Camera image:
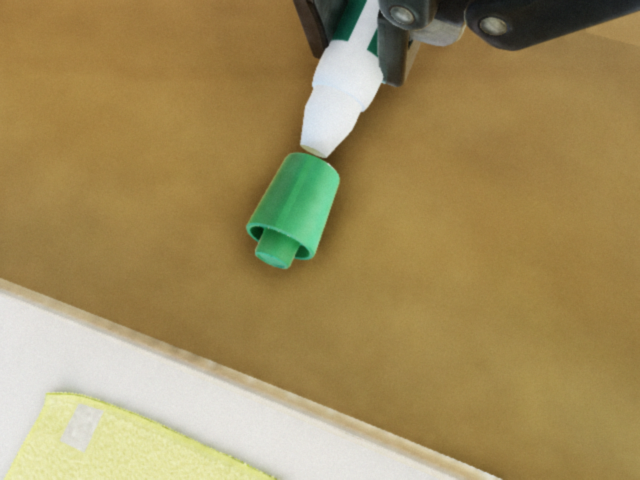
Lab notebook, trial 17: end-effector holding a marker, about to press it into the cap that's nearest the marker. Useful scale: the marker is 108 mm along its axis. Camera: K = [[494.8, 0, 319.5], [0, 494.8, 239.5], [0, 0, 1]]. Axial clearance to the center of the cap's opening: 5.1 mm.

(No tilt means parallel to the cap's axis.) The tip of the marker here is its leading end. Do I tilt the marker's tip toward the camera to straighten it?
Yes.
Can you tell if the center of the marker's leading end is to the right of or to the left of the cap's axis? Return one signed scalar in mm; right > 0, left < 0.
-2
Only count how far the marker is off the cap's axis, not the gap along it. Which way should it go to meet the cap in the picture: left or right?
Right
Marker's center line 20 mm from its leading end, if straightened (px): [339, 94]
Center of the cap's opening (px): [312, 169]
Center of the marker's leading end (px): [313, 151]
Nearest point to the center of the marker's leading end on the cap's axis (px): [319, 154]
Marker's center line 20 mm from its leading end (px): [343, 86]
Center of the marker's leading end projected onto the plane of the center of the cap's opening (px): [306, 166]
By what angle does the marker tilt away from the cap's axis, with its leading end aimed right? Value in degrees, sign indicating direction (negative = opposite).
-1
